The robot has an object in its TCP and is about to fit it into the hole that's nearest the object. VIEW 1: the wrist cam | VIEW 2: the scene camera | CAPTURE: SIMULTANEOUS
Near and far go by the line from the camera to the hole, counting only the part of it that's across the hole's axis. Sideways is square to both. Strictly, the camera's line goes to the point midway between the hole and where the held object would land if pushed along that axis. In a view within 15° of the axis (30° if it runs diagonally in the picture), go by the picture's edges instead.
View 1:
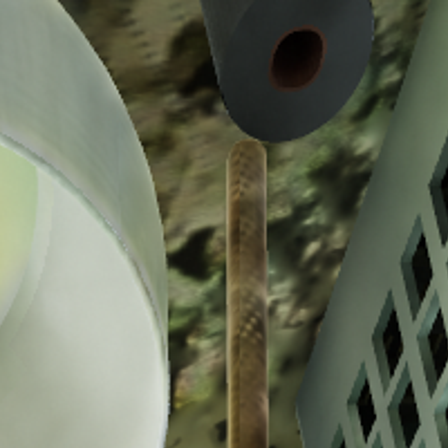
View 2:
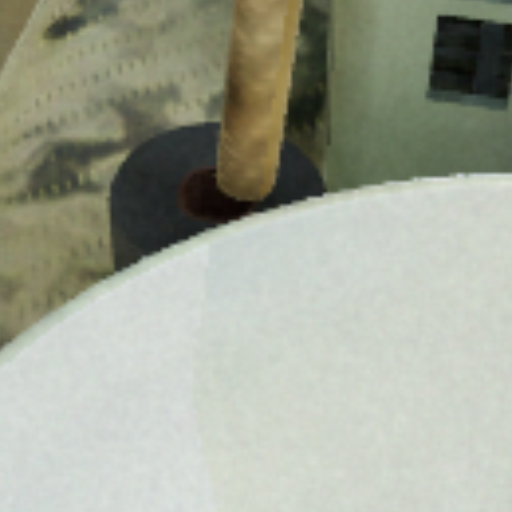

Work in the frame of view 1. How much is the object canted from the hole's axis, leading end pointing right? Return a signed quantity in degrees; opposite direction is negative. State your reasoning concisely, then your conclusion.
Leading end at x=246, y=154
30 mm back along its center line: x=247, y=362
If it were straight, that would be at x=290, y=345
The difference has a component of 47.1 px left
At about 8.09 px/mm, that's 47.1 / 8.09 = 5.8 mm
Its back end leans asin(5.8 / 30) = 11° that way, so its leading end points right
Answer: 11
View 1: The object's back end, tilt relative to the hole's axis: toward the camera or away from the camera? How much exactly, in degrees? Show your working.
If it were straight, the object would be seen about 42° from end-on
It's seen about 43° from end-on
Its back end leans 43 - 42 = 1° away from the camera, so its leading end points toward the camera
Answer: Away, 1 deg
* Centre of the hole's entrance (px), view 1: x=297, y=59
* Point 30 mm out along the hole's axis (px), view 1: x=342, y=249
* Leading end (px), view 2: x=245, y=180
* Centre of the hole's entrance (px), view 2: x=218, y=194
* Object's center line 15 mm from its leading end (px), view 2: x=259, y=67
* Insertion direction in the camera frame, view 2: [-0.04, 0.62, 0.78]
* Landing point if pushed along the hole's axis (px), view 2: x=244, y=260
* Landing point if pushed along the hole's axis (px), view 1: x=232, y=93
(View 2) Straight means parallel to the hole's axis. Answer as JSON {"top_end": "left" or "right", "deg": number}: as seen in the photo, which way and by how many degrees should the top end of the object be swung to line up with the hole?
{"top_end": "left", "deg": 4}
